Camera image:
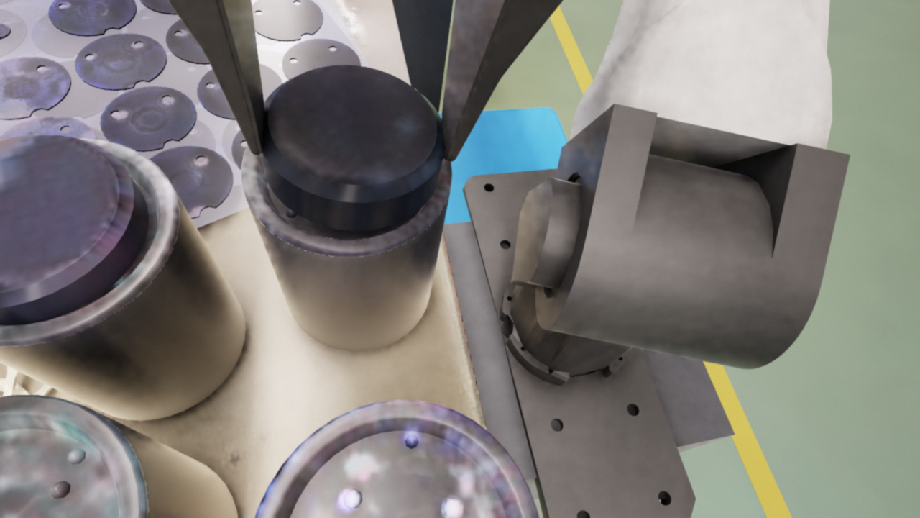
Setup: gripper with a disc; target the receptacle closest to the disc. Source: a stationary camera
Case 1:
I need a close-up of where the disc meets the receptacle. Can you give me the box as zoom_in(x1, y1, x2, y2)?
zoom_in(140, 0, 520, 380)
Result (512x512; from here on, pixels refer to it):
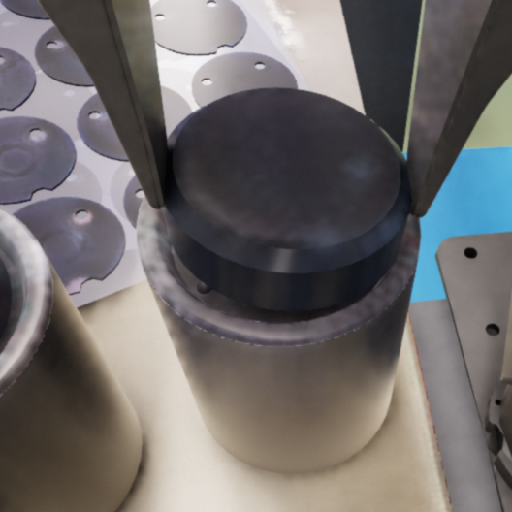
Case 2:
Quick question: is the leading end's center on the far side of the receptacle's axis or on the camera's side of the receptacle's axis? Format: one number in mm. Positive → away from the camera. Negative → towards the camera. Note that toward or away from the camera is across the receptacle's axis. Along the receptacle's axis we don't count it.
-2
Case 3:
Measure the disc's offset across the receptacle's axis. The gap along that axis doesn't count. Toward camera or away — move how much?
2 mm away from the camera.
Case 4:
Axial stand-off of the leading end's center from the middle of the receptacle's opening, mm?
5 mm
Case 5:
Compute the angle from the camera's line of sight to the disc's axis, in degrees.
42
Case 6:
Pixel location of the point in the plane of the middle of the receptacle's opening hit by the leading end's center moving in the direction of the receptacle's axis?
(289, 227)
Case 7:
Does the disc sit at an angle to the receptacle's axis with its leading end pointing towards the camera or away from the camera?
Towards
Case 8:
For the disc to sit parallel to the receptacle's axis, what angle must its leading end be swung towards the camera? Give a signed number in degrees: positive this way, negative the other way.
-2
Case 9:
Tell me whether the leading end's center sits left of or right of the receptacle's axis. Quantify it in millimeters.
2 mm right
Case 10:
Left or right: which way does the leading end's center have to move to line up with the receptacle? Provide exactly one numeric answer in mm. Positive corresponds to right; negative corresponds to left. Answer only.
-2
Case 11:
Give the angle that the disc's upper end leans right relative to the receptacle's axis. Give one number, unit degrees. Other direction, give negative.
4
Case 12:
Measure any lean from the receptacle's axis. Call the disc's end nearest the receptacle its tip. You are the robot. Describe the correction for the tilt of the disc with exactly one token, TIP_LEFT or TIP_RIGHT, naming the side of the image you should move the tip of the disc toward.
TIP_RIGHT
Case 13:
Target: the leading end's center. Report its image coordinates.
(288, 215)
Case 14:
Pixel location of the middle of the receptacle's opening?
(283, 219)
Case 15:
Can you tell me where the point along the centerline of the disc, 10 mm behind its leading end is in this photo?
(289, 186)
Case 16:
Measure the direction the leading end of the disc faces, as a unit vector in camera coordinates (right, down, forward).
[-0.20, 0.52, 0.83]
